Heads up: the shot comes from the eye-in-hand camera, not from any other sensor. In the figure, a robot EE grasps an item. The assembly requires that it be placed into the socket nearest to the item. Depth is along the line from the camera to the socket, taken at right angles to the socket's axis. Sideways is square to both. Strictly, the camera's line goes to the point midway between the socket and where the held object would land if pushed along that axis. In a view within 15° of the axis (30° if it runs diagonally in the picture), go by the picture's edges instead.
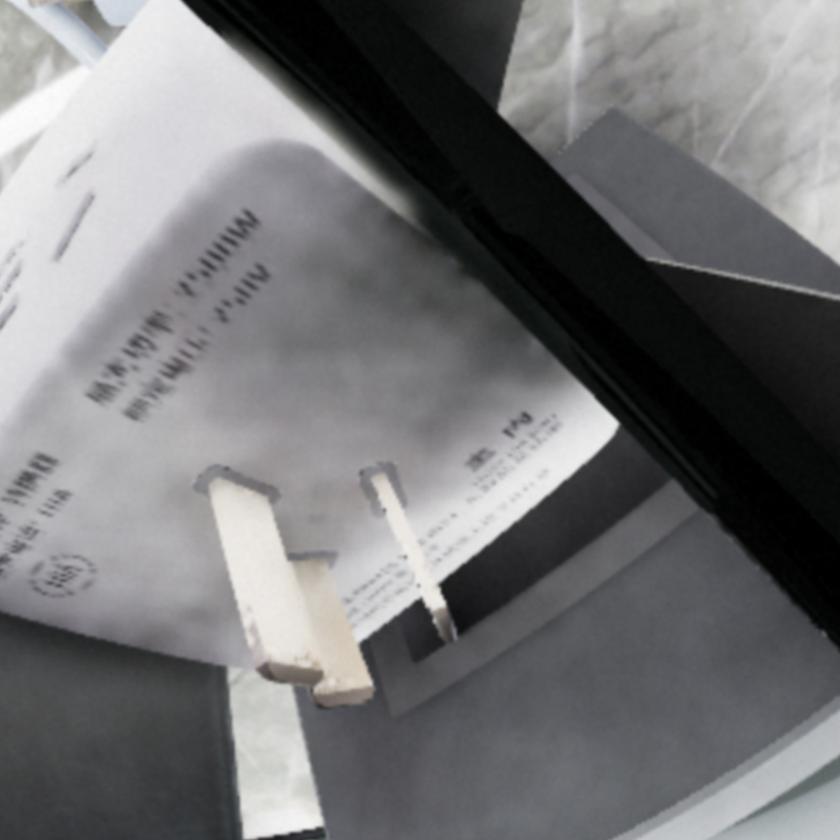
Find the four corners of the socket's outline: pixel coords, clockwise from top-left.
x=331, y=411, x=566, y=206, x=758, y=405, x=414, y=665
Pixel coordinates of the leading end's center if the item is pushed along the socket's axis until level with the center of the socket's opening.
x=446, y=461
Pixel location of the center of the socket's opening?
x=503, y=412
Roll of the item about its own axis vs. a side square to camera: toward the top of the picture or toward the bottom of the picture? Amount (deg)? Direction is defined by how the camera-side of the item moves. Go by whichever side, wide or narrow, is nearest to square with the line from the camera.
Down, 26°
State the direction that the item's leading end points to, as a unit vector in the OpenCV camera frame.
[0.65, 0.44, 0.62]
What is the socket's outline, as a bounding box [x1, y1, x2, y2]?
[331, 206, 758, 665]
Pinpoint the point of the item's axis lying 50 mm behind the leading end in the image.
x=106, y=263
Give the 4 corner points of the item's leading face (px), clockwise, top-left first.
x=439, y=196, x=626, y=429, x=316, y=675, x=232, y=406
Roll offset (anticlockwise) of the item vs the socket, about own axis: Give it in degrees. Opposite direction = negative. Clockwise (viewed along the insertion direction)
1
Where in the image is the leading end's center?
x=384, y=417
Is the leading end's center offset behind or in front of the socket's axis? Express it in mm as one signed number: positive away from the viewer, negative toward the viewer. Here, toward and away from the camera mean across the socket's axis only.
3.5
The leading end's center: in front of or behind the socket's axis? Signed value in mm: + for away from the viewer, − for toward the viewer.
3.5
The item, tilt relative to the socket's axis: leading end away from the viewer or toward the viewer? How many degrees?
Away, 5°
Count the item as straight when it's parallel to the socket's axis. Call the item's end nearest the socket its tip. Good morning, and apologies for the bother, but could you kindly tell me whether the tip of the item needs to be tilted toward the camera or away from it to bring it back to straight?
Toward
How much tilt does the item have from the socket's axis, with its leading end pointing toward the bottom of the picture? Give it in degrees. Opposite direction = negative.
-5
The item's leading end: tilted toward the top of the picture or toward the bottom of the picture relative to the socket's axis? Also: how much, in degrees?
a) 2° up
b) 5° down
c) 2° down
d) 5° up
d
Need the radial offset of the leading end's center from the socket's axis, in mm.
12.6 mm
